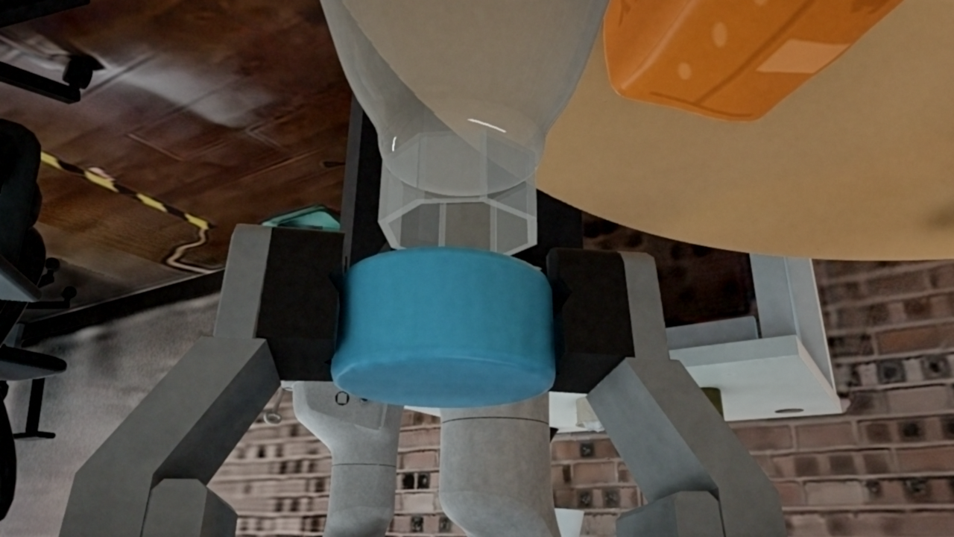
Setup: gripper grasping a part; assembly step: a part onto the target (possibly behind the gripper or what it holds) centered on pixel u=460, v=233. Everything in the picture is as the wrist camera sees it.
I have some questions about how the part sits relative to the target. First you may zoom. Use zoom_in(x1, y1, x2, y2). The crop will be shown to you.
zoom_in(220, 100, 600, 480)
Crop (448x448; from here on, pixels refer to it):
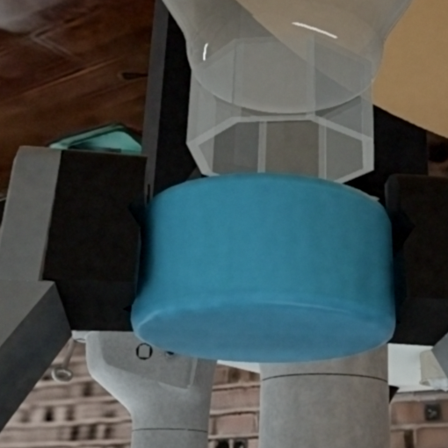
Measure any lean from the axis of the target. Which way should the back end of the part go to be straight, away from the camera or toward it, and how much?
Away from the camera, 1.7 degrees.
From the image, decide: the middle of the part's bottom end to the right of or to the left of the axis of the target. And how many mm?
Left, 2 mm
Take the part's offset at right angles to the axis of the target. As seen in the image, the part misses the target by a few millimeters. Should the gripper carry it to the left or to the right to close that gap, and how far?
To the right, 2 mm
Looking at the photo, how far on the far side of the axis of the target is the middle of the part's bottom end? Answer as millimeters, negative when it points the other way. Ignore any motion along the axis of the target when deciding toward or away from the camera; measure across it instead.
-2
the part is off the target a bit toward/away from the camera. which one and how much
toward, 2 mm
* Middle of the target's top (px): (283, 157)
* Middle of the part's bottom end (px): (266, 220)
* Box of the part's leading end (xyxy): [141, 167, 390, 259]
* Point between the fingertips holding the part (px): (267, 176)
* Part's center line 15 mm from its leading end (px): (263, 339)
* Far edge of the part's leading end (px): (266, 259)
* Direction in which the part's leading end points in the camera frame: [0.00, -0.92, 0.39]
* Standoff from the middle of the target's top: 10 mm
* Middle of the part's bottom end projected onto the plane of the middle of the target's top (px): (268, 148)
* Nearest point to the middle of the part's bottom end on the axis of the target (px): (281, 227)
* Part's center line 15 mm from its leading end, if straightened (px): (263, 340)
